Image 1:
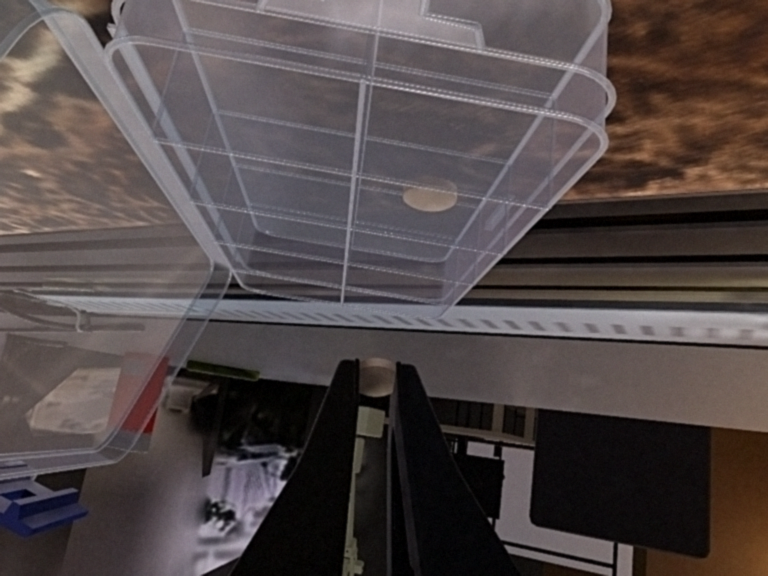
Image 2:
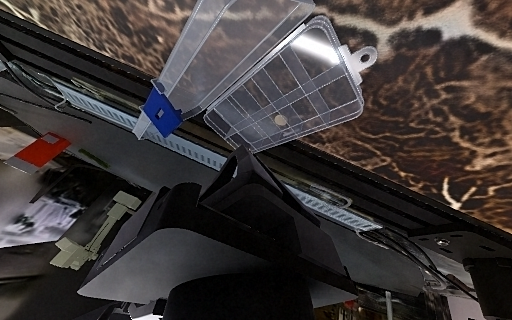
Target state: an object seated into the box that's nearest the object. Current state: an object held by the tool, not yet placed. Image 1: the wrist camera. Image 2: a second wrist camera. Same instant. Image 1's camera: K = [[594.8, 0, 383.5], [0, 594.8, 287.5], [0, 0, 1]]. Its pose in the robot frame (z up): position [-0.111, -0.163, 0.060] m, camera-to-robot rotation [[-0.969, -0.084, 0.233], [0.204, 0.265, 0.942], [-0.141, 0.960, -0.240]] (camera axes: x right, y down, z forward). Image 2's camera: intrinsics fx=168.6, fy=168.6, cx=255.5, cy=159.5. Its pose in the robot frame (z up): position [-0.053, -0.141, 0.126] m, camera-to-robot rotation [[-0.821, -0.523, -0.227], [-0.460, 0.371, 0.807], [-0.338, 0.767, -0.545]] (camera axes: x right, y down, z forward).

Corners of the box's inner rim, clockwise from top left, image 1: (347, 264), (472, 284), (452, 304), (344, 287)
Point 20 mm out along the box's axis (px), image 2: (249, 154)
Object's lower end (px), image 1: (375, 369)
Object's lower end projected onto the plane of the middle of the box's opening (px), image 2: (254, 135)
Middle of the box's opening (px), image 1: (403, 286)
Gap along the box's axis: 22.1 mm
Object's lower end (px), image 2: (245, 153)
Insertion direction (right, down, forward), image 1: [0.14, -0.96, 0.24]

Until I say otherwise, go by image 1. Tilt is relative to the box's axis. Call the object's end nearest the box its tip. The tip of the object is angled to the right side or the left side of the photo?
It is angled to the left side.

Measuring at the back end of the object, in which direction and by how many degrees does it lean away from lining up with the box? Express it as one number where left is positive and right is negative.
-7°
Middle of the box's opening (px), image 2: (257, 138)
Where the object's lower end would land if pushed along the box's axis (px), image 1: (388, 284)

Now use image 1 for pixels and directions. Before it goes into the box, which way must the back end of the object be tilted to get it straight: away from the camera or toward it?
The back end must be tilted 33° away from the camera.

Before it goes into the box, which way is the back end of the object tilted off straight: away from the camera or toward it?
The back end is tilted 33° toward the camera.
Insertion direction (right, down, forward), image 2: [0.34, -0.77, 0.54]
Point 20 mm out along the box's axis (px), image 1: (393, 363)

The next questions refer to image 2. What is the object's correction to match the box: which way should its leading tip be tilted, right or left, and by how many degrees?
Right, 19 degrees

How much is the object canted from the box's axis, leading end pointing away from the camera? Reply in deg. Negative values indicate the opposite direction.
+28

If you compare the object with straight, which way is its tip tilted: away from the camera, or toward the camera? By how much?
Away from the camera, 28 degrees
